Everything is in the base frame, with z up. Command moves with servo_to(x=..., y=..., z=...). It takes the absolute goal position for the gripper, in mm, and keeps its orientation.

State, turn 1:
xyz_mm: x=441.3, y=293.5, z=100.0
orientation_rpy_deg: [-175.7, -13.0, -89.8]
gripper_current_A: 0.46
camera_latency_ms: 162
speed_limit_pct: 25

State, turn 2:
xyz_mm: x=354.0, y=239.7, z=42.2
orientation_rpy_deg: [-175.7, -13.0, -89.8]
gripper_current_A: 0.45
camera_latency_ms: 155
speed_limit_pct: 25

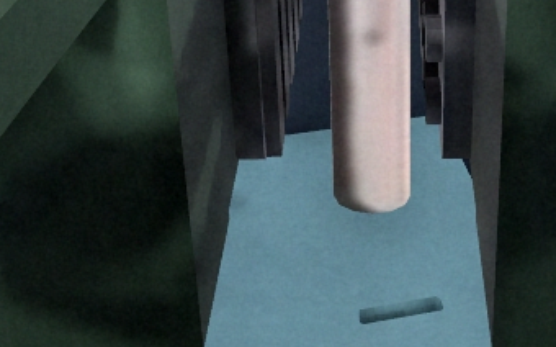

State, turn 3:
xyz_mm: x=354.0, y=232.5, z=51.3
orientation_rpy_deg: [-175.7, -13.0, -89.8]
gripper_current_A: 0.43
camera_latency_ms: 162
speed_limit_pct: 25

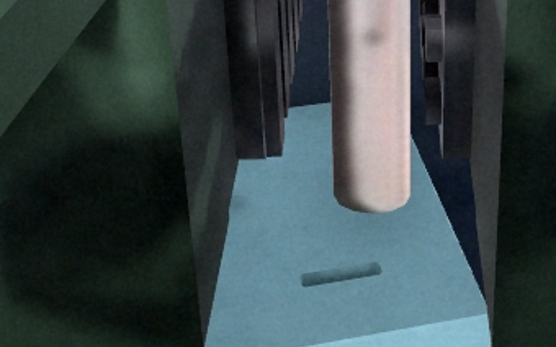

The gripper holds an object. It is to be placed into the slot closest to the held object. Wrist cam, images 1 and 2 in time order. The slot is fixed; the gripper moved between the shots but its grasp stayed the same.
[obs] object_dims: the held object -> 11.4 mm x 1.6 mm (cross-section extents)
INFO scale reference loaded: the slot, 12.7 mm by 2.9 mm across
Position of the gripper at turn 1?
x=441.3, y=293.5, z=100.0
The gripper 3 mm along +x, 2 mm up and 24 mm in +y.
servo_to(x=357.0, y=256.5, z=53.3)
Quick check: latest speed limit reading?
25%
